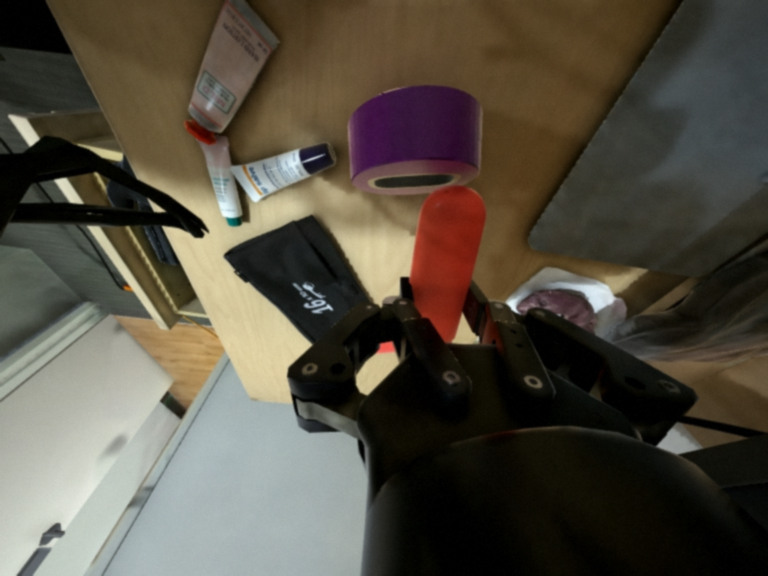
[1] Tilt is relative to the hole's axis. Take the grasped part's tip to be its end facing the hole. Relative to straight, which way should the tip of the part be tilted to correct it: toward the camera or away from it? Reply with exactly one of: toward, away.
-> away

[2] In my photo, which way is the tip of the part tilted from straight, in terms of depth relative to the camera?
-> Toward the camera

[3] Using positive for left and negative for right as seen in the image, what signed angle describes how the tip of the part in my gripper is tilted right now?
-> -8.0°

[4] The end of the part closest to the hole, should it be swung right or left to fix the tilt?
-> It should be swung left.

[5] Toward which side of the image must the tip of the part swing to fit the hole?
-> Left

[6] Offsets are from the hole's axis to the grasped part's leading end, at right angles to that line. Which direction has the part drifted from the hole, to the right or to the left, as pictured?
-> It has drifted to the right.
